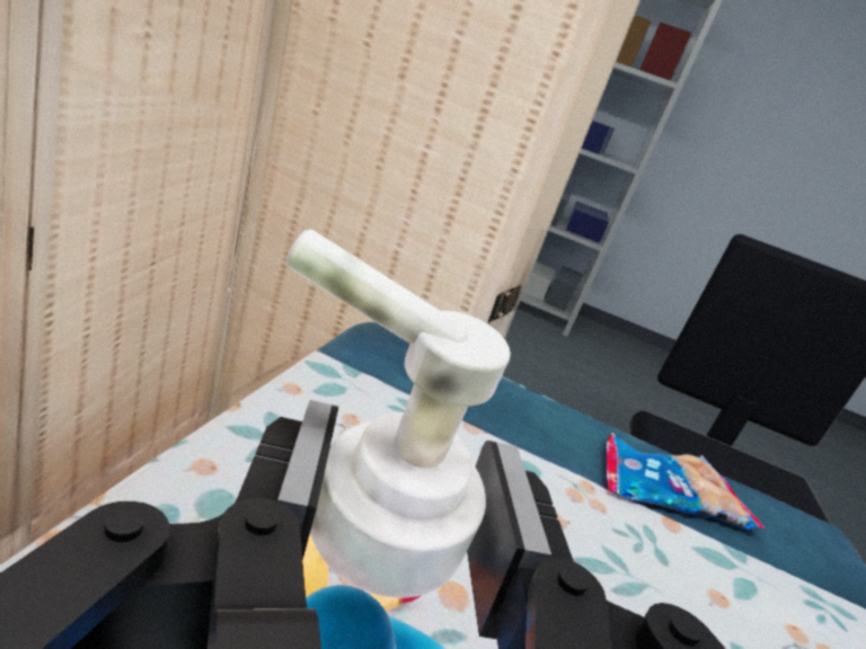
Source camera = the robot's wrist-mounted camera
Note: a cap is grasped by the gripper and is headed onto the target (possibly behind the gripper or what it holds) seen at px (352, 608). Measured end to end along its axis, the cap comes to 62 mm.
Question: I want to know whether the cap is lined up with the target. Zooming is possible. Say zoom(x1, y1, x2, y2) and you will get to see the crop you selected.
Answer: zoom(240, 269, 620, 649)
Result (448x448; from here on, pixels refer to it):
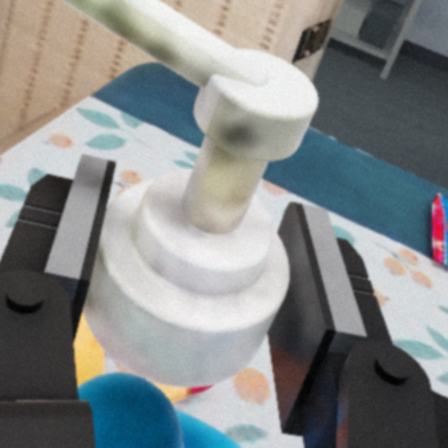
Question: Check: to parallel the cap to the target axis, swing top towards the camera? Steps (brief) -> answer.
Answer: If it were straight, the cap would be seen about 49° from end-on
It's seen about 42° from end-on
Its top leans 49 - 42 = 7° towards the camera, so its bottom points away from the camera
Final answer: No
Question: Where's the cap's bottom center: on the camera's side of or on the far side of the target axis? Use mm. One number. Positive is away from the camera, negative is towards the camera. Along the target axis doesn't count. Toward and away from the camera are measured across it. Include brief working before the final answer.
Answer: Bottom at (173, 303), target at (132, 399)
Gap along the axis ≈ 31.4 mm
Pushed straight on, it lands at (130, 415)
Its miss has a component of 15.4 px towards the camera
Scale that way ≈ 3.98 px/mm
Offset = 15.4 / 3.98 = 3.9 mm
Final answer: -3.9
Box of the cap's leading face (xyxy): [79, 232, 262, 390]
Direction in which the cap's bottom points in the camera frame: [-0.31, 0.82, 0.49]
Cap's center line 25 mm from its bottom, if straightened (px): (213, 198)
